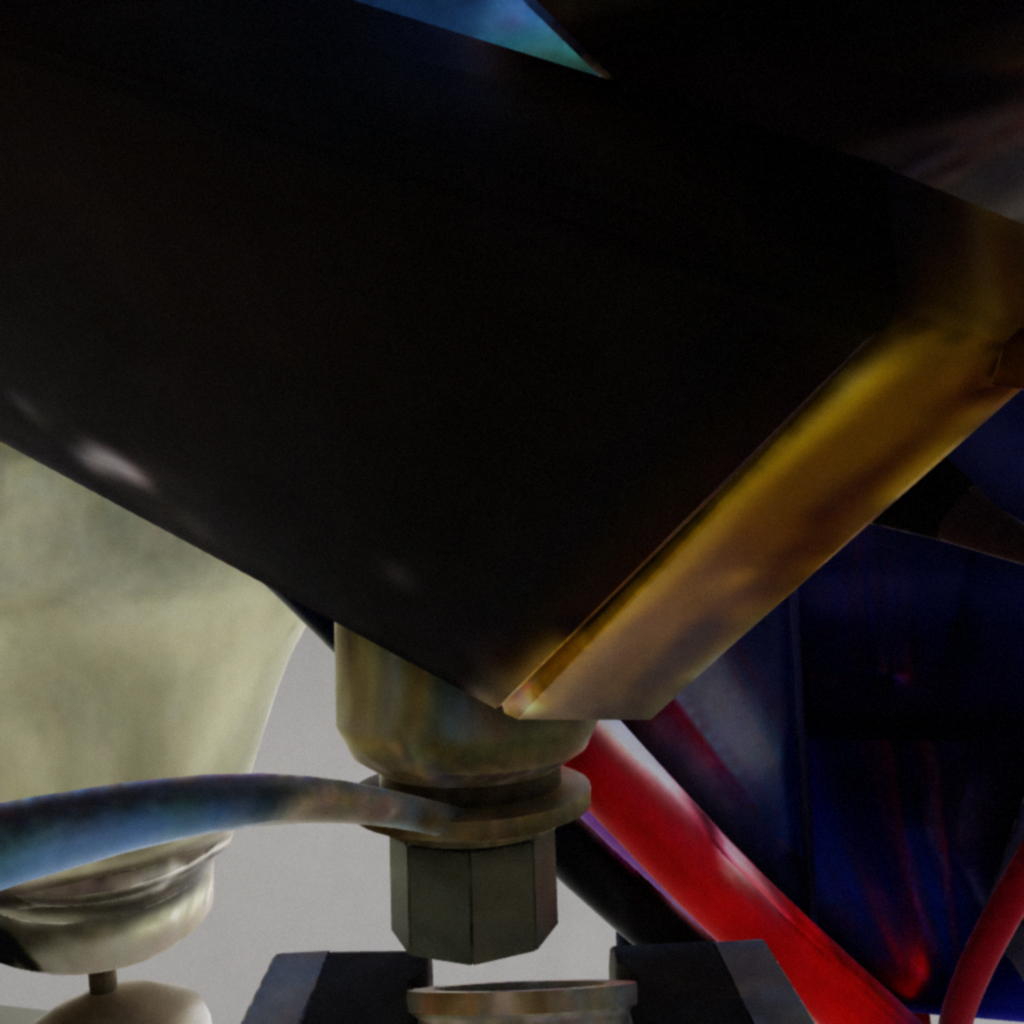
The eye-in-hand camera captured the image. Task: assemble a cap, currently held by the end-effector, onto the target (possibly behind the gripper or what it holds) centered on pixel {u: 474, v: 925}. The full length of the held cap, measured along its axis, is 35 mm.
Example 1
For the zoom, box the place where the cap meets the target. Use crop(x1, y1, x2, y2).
crop(300, 654, 670, 1024)
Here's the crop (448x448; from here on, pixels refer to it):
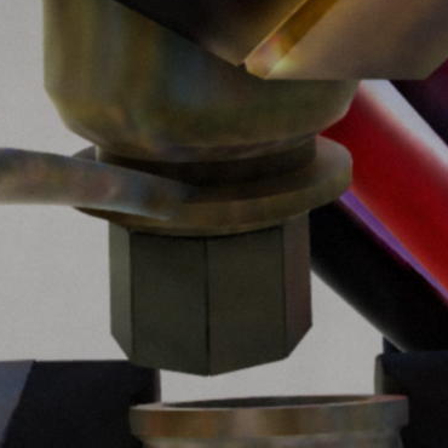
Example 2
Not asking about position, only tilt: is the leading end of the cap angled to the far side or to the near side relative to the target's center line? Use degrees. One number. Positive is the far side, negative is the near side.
23
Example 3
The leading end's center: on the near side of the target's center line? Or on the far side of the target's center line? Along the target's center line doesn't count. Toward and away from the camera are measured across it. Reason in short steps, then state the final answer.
Leading end at (268, 401), target at (211, 329)
Gap along the axis ≈ 6.2 mm
Pushed straight on, it lands at (265, 311)
Its miss has a component of 15.4 px to the far side
Scale that way ≈ 5.97 px/mm
Offset = 15.4 / 5.97 = 2.6 mm
Final answer: Far side
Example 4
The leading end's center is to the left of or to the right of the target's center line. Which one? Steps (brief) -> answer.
Leading end at (268, 401), target at (211, 329)
Gap along the axis ≈ 6.2 mm
Pushed straight on, it lands at (265, 311)
Its miss has a component of 54.6 px right
Scale that way ≈ 14.28 px/mm
Offset = 54.6 / 14.28 = 3.8 mm
Final answer: Right
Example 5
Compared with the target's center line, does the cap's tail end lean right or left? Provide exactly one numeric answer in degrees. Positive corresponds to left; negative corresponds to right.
0
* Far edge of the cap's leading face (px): (265, 395)
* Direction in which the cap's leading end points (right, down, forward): [-0.03, -0.89, 0.45]
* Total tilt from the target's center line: 23°
